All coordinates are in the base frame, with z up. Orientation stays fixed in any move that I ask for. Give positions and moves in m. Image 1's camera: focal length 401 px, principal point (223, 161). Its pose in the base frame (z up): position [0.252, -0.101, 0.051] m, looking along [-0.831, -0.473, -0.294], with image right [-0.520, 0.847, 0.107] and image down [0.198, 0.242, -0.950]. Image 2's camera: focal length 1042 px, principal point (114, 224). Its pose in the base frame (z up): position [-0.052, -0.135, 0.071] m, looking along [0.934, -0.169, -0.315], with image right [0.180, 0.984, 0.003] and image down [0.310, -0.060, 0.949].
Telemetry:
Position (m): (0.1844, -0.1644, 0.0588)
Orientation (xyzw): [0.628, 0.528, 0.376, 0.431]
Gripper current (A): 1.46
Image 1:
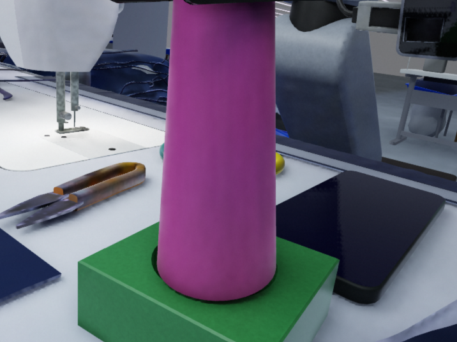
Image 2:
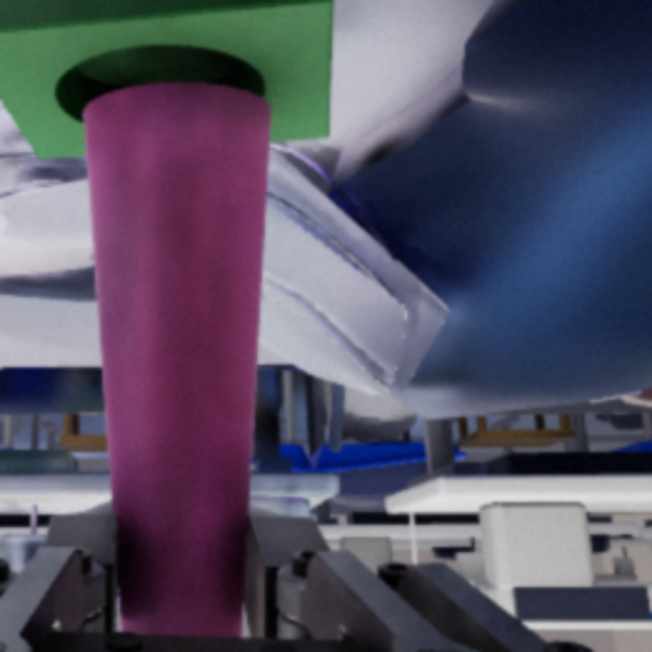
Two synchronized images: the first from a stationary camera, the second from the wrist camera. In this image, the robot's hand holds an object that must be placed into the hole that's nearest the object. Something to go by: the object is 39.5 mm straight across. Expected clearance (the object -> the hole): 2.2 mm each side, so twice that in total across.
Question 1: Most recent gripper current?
1.46 A

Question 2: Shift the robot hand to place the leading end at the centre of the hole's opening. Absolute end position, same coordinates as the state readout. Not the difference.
(0.1803, -0.1674, 0.0560)

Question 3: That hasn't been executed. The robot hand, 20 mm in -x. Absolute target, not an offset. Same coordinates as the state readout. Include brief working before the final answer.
Now at (0.1844, -0.1644, 0.0588)
Move by (-0.0200, 0.0000, 0.0000)
x: 0.1844 - 0.0200 = 0.1644
y: -0.1644 + 0.0000 = -0.1644
z: 0.0588 + 0.0000 = 0.0588
So: (0.1644, -0.1644, 0.0588)
